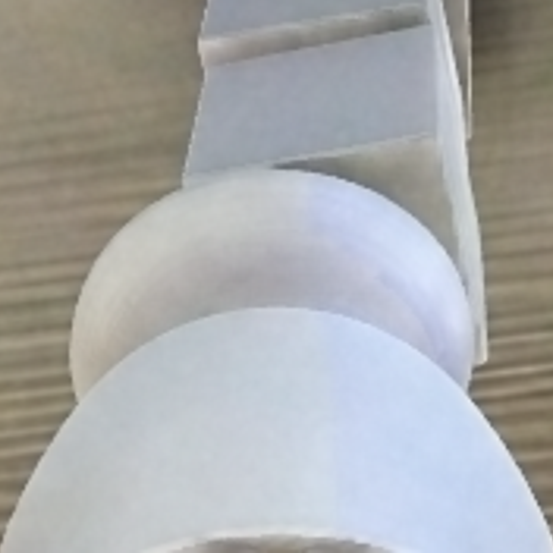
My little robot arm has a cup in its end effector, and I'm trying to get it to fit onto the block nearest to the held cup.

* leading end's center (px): [272, 344]
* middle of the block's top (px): [335, 278]
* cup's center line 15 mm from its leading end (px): [274, 436]
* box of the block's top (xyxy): [175, 137, 492, 411]
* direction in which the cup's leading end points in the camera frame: [0.00, -0.31, 0.95]
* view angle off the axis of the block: 32 deg
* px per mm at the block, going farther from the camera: 7.9
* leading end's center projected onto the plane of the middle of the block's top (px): [279, 260]
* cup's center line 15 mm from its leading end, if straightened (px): [263, 436]
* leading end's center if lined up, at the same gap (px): [332, 363]

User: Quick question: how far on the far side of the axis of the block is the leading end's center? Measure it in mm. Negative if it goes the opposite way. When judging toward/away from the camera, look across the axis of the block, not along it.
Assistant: -1.7

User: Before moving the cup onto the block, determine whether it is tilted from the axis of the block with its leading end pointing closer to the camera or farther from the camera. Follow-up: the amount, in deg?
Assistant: 0 deg
